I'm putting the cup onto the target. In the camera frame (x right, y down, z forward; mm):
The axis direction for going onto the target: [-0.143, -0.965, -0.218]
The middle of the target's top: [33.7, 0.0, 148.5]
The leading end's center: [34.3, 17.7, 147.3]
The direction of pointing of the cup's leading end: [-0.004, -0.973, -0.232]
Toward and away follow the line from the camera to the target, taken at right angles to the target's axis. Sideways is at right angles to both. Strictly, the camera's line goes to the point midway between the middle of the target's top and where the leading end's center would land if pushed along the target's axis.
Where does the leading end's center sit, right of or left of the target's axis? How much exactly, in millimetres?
Left, 1 mm

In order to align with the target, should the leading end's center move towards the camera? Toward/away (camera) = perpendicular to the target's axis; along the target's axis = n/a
No

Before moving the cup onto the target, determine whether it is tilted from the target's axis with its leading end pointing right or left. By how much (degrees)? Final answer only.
Right, 8.0°
